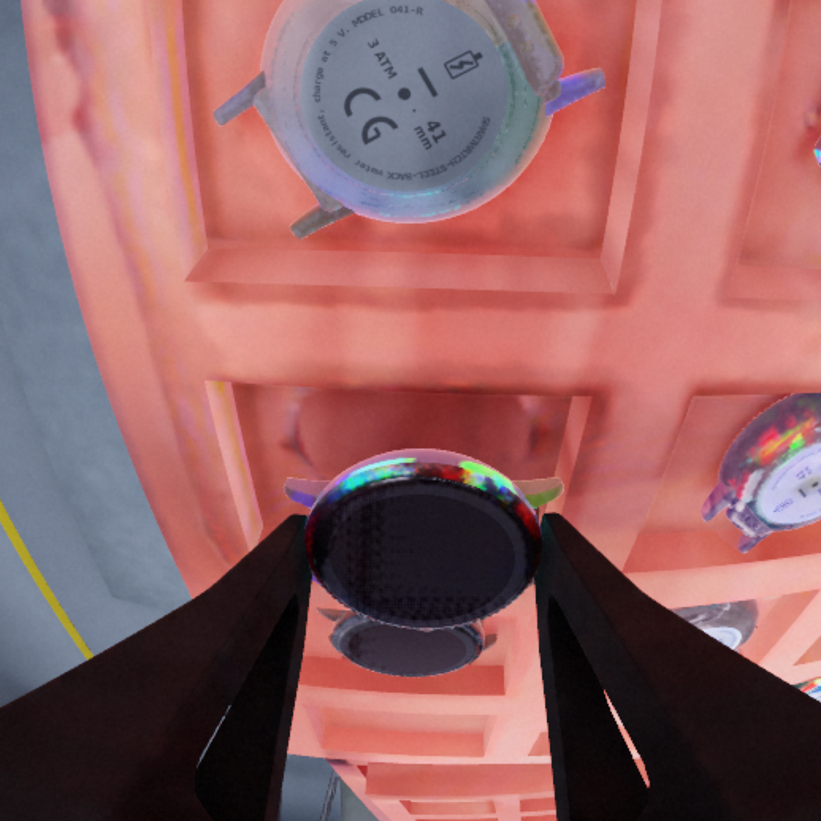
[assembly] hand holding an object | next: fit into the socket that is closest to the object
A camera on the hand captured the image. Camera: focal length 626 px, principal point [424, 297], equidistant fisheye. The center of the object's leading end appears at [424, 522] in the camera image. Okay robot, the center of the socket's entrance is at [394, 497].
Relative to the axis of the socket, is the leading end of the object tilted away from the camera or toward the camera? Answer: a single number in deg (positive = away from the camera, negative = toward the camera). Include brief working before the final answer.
If it were straight, the object would be seen about 52° from end-on
It's seen about 42° from end-on
Its back end leans 52 - 42 = 10° toward the camera, so its leading end points away from the camera
Final answer: 10

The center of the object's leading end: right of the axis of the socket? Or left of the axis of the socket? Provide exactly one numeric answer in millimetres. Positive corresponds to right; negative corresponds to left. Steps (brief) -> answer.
Leading end at [424, 522], socket at [394, 497]
Gap along the axis ≈ 6.1 mm
Pushed straight in, it lands at [425, 498]
Its miss has a component of 31.2 px right
Scale that way ≈ 5.09 px/mm
Offset = 31.2 / 5.09 = 6.1 mm
Final answer: 6.1
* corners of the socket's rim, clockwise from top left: [201, 377], [592, 394], [545, 577], [252, 561]
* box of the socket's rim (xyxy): [201, 377, 592, 577]
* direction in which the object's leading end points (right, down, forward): [0.03, -0.37, 0.93]
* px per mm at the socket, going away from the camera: 3.2
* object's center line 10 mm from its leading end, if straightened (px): [421, 565]
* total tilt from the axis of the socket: 10°
